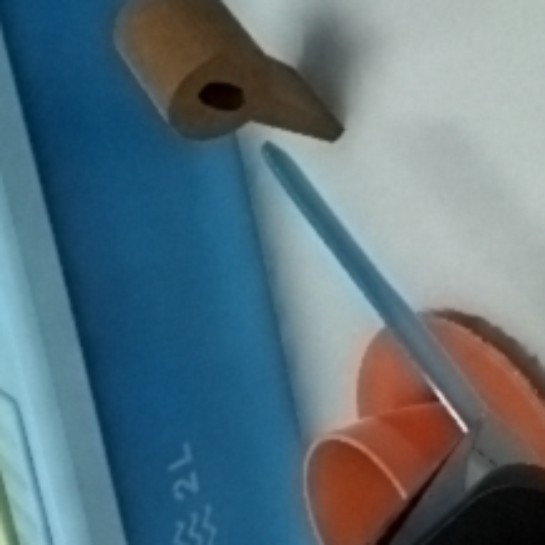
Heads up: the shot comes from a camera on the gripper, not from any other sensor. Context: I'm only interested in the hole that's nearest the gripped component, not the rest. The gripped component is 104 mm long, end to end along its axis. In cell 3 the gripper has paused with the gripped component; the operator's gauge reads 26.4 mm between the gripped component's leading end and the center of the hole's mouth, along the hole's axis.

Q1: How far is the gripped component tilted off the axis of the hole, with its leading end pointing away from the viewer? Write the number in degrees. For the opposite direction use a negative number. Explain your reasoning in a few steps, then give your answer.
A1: If it were straight, the gripped component would be seen about 56° from end-on
It's seen about 60° from end-on
Its tail end leans 60 - 56 = 4° away from the viewer, so its leading end points toward the viewer
So: -4
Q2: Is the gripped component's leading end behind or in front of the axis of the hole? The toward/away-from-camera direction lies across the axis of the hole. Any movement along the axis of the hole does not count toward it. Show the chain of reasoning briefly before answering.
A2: Leading end at (267, 143), hole at (223, 96)
Gap along the axis ≈ 26.4 mm
Pushed straight in, it lands at (216, 77)
Its miss has a component of 20.1 px toward the viewer
Scale that way ≈ 2.44 px/mm
Offset = 20.1 / 2.44 = 8.2 mm
So: In front
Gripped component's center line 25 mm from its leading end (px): (322, 217)
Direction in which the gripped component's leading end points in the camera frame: [-0.60, -0.72, 0.35]
